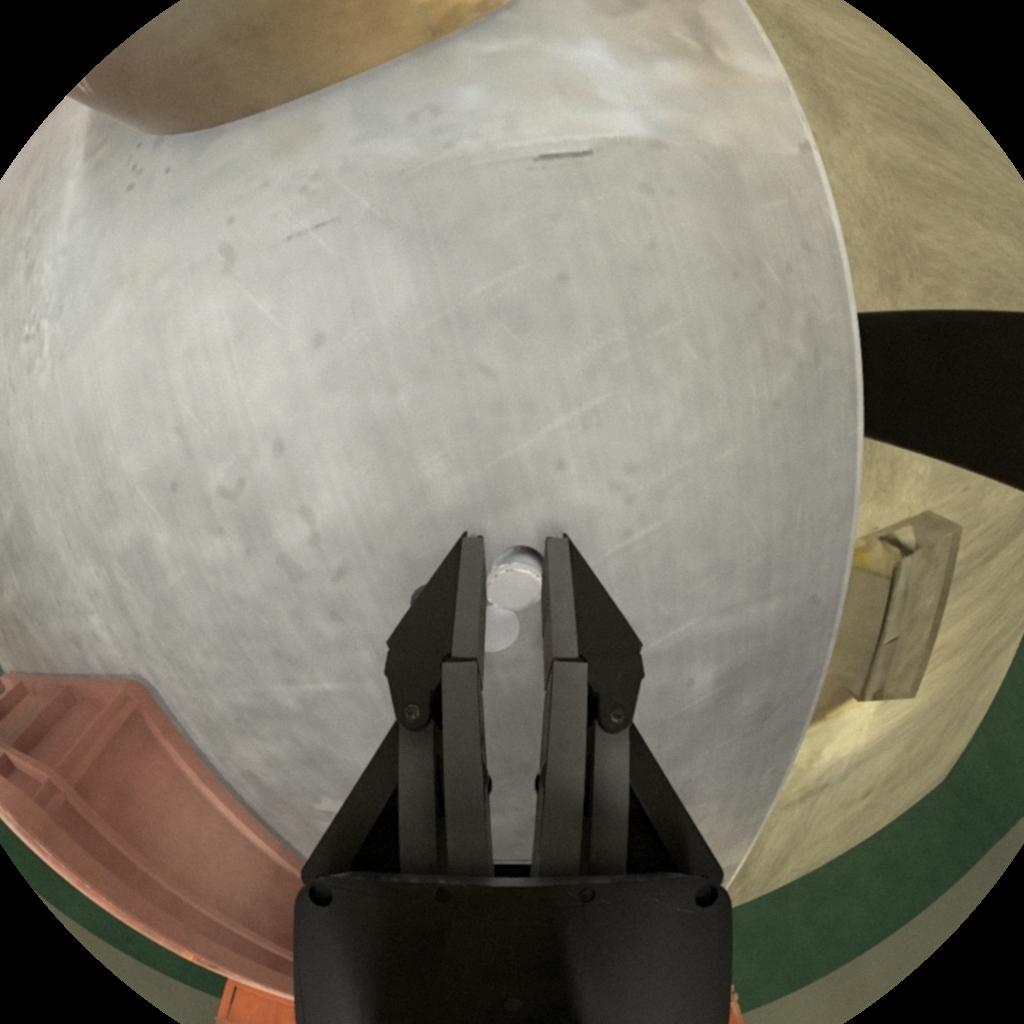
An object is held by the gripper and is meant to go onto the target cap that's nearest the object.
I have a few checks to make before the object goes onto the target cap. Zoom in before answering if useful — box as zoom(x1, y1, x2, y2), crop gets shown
zoom(470, 520, 580, 630)
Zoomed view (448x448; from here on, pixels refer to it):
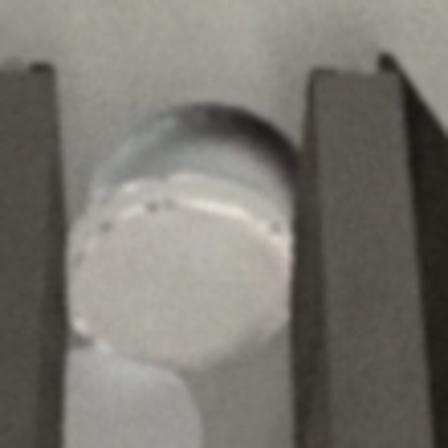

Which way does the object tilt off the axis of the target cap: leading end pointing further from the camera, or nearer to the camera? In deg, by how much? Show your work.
If it were straight, the object would be seen about 29° from end-on
It's seen about 41° from end-on
Its back end leans 41 - 29 = 12° further from the camera, so its leading end points nearer to the camera
Final answer: nearer, 12°

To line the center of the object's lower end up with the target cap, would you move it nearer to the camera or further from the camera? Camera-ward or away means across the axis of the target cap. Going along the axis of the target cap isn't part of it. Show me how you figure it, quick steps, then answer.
Leading end at (179, 267), target cap at (204, 222)
Gap along the axis ≈ 4.2 mm
Pushed straight on, it lands at (177, 243)
Its miss has a component of 18.5 px further from the camera
Scale that way ≈ 10.69 px/mm
Offset = 18.5 / 10.69 = 1.7 mm
Final answer: nearer

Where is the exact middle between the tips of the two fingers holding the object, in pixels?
(182, 192)

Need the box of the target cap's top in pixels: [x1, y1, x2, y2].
[87, 115, 321, 322]

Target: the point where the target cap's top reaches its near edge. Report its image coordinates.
(193, 115)

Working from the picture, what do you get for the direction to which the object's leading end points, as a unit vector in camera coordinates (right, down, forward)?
[-0.04, -0.51, 0.86]

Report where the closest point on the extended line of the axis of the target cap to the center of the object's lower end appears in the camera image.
(206, 245)
